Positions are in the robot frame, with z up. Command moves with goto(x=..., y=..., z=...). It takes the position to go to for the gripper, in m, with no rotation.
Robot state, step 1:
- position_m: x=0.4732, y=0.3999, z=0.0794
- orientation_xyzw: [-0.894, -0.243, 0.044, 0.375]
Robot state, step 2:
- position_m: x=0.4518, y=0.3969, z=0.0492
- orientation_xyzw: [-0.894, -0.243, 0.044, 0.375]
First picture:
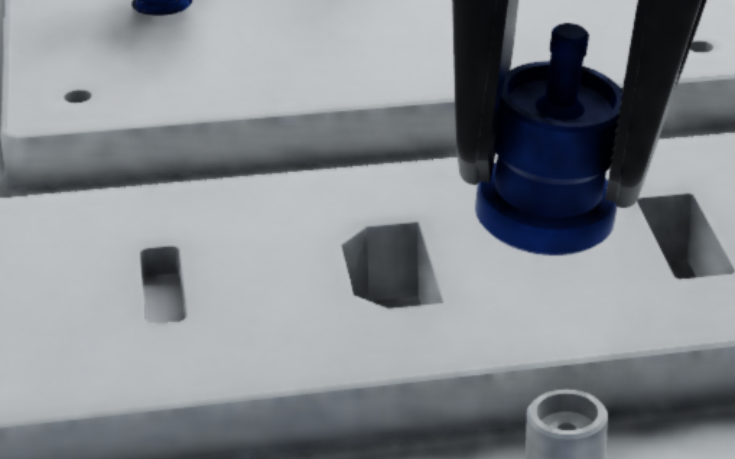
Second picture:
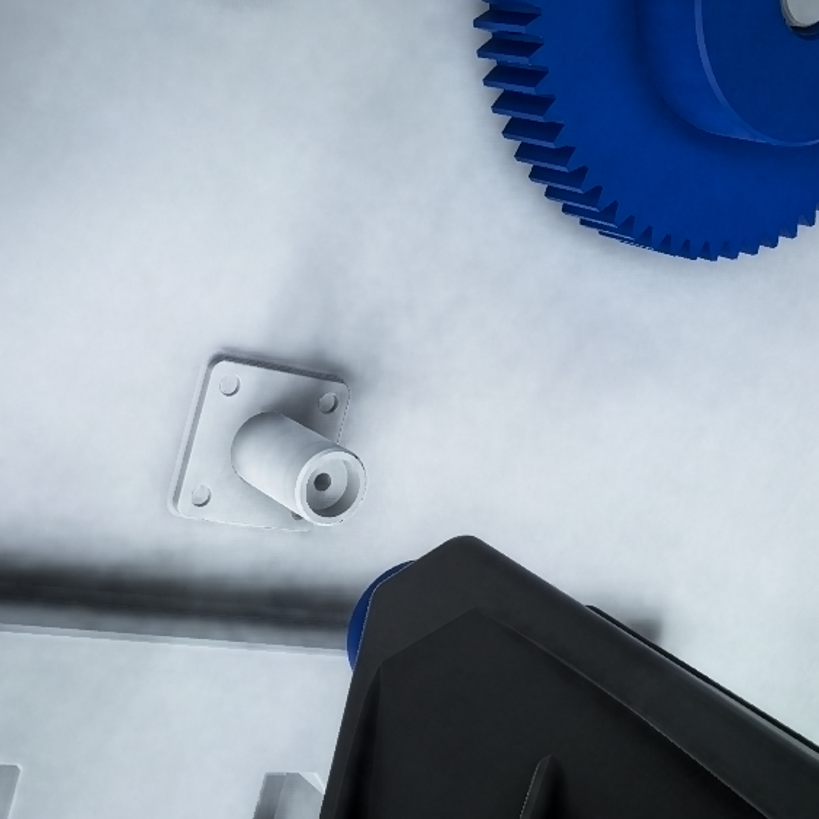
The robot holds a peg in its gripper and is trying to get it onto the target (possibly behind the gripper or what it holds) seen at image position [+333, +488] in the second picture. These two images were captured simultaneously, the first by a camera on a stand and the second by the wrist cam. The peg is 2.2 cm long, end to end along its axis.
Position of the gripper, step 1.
x=0.4732, y=0.3999, z=0.0794

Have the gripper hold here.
goto(x=0.4518, y=0.3969, z=0.0492)

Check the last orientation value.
[-0.894, -0.243, 0.044, 0.375]
